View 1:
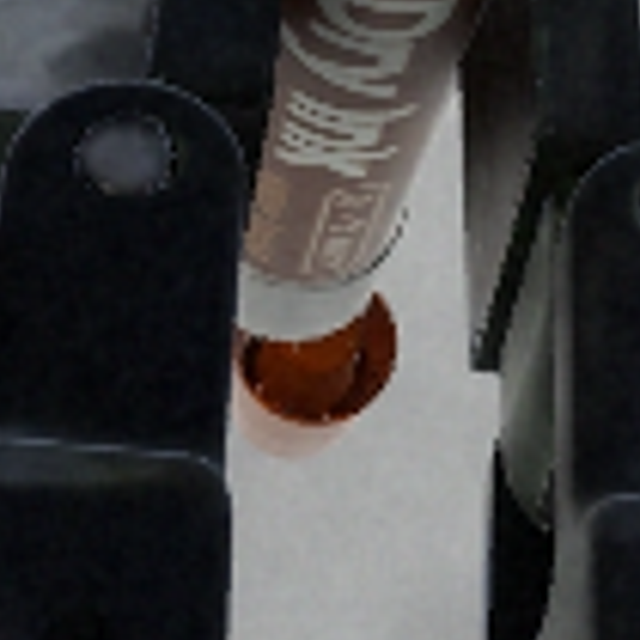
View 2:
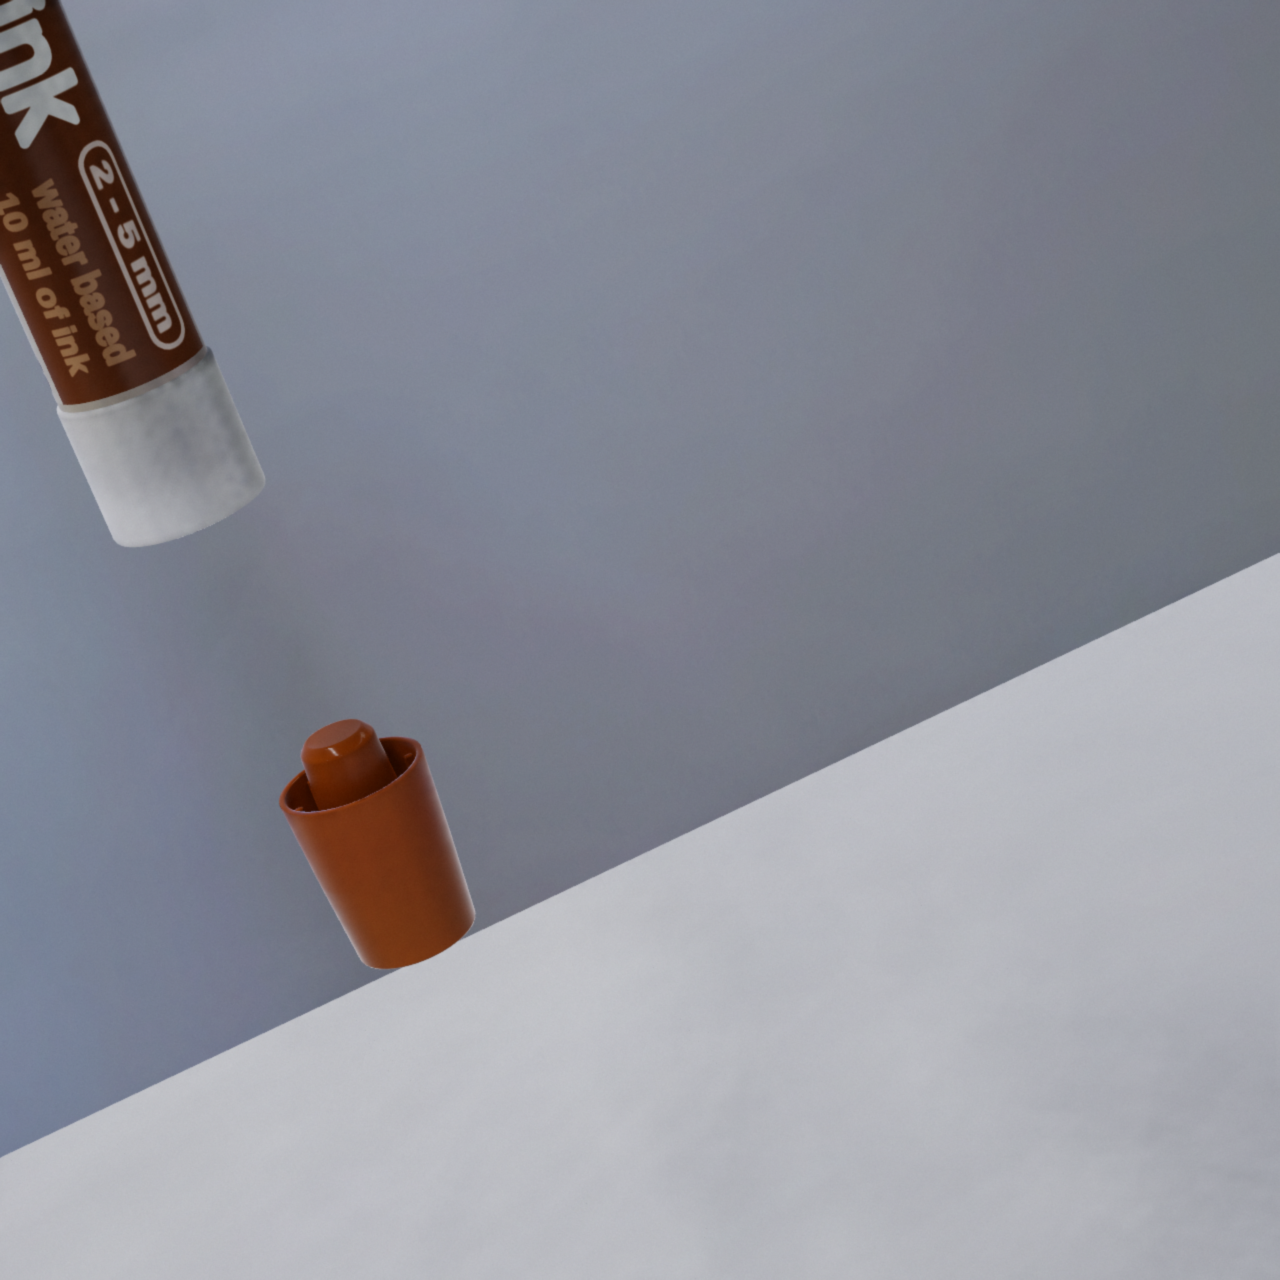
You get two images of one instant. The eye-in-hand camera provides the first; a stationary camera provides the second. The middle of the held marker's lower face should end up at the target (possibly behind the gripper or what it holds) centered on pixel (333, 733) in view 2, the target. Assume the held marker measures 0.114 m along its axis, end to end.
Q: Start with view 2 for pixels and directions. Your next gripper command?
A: Move the held marker 5 mm right and 5 mm to the far side. Then push it straight on.
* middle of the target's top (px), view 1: (321, 326)
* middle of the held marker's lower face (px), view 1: (289, 246)
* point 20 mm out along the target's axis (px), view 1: (344, 268)
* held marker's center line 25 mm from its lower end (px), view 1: (317, 155)
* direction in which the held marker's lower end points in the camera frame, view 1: [-0.18, 0.49, 0.86]
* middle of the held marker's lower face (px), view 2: (190, 510)
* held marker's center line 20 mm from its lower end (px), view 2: (119, 345)
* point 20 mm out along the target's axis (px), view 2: (269, 583)
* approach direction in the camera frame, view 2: [0.32, 0.87, 0.36]
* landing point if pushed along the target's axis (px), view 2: (300, 764)
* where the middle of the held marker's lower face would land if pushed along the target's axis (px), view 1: (257, 344)

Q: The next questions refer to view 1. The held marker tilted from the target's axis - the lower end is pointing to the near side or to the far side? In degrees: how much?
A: 1° to the far side

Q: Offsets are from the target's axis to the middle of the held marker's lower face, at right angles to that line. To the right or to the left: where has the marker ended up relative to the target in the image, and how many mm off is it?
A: To the left, 6 mm

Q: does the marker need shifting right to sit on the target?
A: yes
